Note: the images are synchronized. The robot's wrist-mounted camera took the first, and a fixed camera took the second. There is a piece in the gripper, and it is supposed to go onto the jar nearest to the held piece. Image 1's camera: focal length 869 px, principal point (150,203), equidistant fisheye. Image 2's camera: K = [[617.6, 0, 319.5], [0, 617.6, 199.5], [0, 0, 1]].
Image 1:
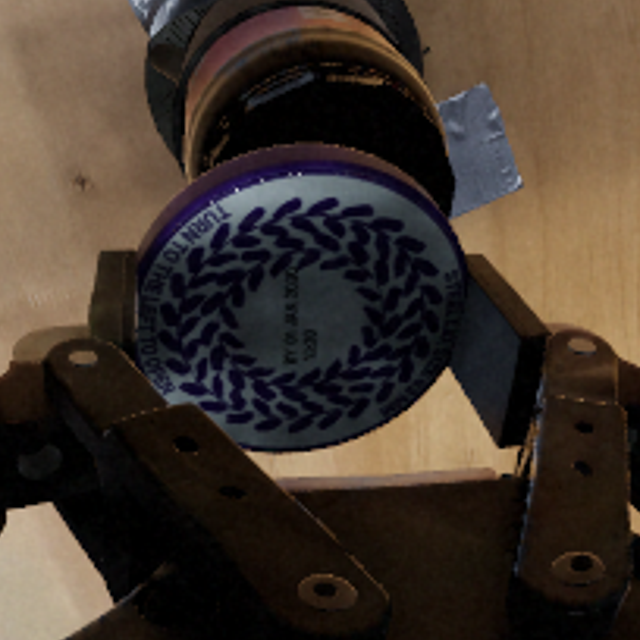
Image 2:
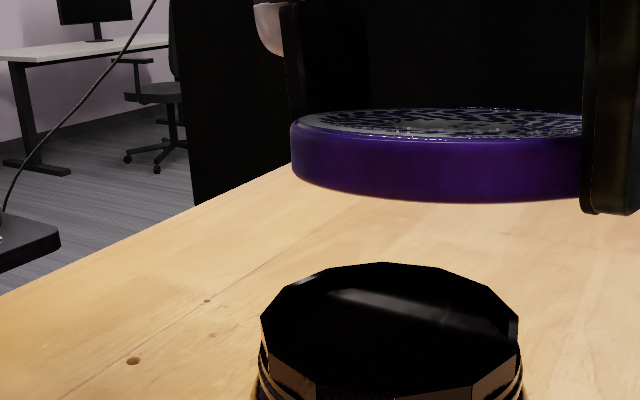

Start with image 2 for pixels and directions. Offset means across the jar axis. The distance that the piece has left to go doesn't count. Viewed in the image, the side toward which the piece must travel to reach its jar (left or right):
Left
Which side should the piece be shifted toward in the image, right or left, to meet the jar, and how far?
Left, 12.9 mm
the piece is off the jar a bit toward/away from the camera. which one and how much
toward, 2.7 mm
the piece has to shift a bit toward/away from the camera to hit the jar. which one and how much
away, 2.7 mm
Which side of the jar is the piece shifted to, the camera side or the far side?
The camera side, 2.7 mm.
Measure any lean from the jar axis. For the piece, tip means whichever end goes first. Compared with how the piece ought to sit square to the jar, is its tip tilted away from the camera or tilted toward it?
Toward it
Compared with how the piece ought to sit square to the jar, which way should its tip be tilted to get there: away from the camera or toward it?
Away from the camera
